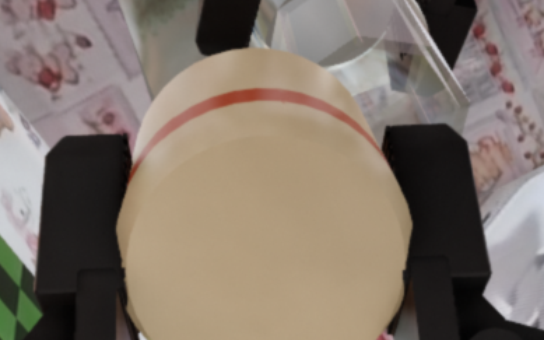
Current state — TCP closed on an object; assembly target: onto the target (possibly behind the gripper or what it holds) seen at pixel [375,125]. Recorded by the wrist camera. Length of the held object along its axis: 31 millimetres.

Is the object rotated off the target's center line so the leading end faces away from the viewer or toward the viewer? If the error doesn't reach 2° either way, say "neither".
Away
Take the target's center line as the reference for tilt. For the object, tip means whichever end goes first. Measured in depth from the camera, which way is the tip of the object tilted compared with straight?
Away from the camera
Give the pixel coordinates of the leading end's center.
(253, 163)
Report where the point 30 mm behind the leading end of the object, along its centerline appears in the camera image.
(265, 263)
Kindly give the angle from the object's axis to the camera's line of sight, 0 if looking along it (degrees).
20°
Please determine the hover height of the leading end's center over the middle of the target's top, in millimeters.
3.4 mm
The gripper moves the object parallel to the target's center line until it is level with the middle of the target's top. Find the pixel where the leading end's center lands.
(252, 152)
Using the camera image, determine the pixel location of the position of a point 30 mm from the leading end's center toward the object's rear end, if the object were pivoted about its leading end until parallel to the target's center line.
(271, 290)
